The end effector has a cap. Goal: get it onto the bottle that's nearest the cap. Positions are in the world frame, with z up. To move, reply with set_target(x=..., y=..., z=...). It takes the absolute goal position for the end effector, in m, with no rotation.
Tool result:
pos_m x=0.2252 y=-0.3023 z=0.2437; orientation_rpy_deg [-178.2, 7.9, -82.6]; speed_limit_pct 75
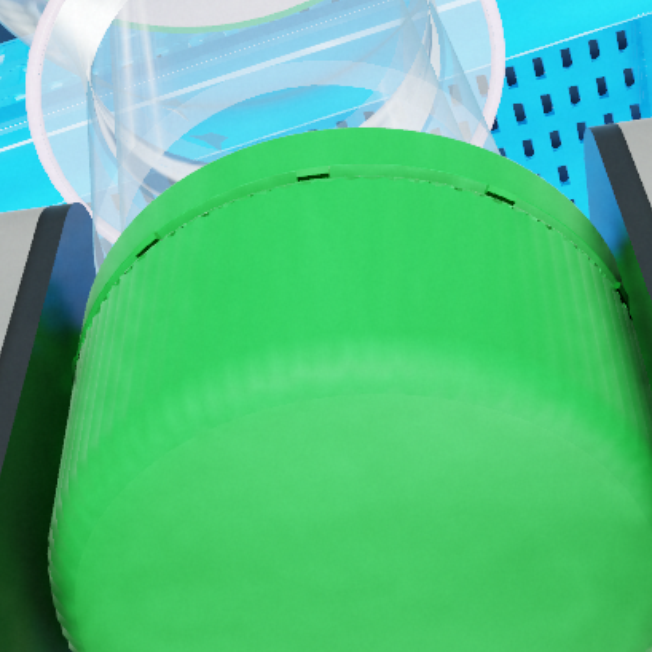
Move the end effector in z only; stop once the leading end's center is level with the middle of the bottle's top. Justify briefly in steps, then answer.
Now at x=0.2252 y=-0.3023 z=0.2437
Move by x=0.0000 y=0.0000 z=-0.0064
x: 0.2252 + 0.0000 = 0.2252
y: -0.3023 + 0.0000 = -0.3023
z: 0.2437 - 0.0064 = 0.2373
=> set_target(x=0.2252, y=-0.3023, z=0.2373)

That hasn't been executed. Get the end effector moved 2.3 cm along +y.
set_target(x=0.2252, y=-0.2793, z=0.2437)
